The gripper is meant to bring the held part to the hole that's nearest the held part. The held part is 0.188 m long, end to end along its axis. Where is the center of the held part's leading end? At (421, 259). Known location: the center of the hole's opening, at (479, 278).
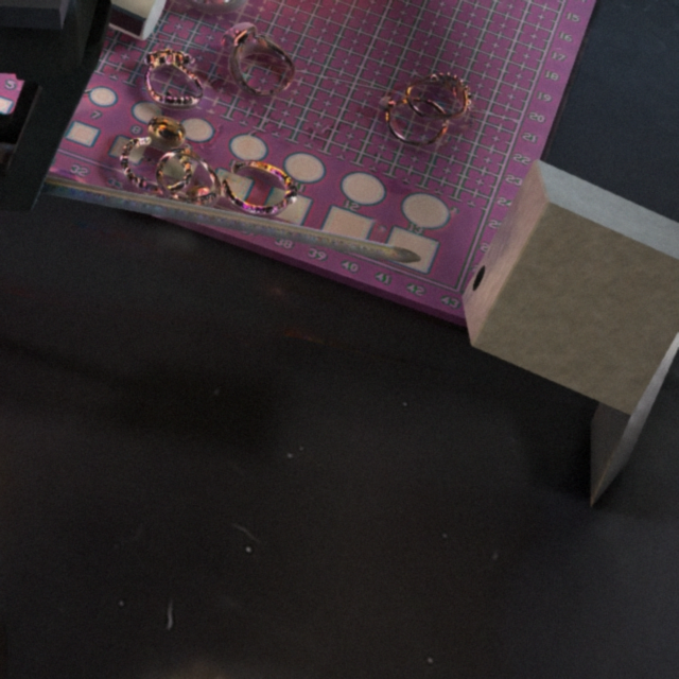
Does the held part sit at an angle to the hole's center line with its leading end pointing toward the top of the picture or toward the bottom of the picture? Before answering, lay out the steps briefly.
Leading end at (421, 259)
50 mm back along its center line: (234, 218)
If it were straight, that would be at (246, 182)
The difference has a component of 38.2 px toward the bottom of the picture
At about 3.86 px/mm, that's 38.2 / 3.86 = 9.9 mm
Its rear end leans asin(9.9 / 50) = 11° that way, so its leading end points toward the top of the picture
Answer: up
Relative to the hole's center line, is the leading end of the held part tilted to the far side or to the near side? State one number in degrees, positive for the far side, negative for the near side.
-15
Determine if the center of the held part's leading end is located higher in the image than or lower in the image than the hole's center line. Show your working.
Leading end at (421, 259), hole at (479, 278)
Gap along the axis ≈ 16.2 mm
Pushed straight in, it lands at (476, 283)
Its miss has a component of 6.2 px toward the bottom of the picture
Scale that way ≈ 3.83 px/mm
Offset = 6.2 / 3.83 = 1.6 mm
Answer: lower
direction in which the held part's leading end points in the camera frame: [0.97, 0.22, -0.07]
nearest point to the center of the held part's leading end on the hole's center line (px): (423, 253)
